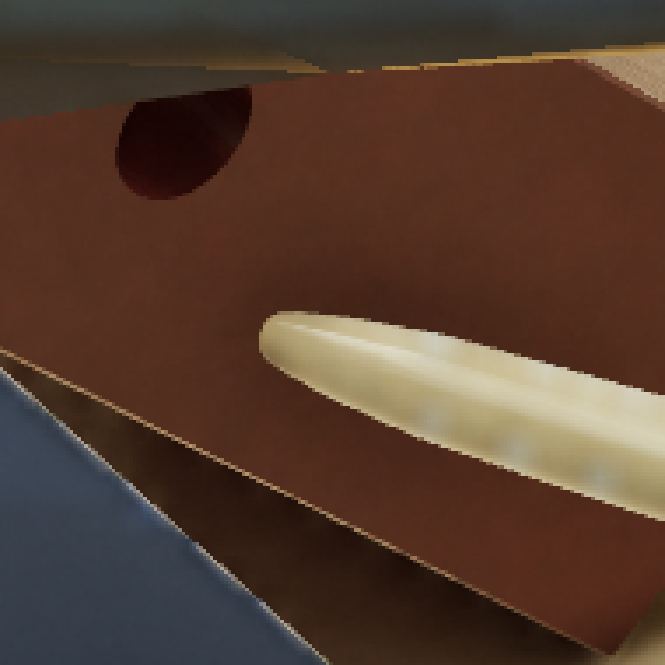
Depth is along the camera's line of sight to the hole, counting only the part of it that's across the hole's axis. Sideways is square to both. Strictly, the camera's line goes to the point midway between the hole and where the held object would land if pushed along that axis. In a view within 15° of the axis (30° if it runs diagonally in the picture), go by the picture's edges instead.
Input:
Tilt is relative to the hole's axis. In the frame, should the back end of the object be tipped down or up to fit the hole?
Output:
down
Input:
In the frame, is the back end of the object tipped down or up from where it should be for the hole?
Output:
up
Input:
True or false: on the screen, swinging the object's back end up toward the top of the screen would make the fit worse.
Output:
True
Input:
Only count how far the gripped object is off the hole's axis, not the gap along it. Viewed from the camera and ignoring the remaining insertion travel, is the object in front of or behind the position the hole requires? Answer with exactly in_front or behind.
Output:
behind
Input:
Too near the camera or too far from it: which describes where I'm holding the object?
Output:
Too far from it.
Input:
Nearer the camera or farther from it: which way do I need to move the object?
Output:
Nearer the camera.
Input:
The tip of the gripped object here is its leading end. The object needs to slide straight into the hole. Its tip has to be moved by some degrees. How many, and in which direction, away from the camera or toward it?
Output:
19 degrees, toward the camera.
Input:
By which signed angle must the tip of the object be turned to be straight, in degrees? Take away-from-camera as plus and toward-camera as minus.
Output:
-19°
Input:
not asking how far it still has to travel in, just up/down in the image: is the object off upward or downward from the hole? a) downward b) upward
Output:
a
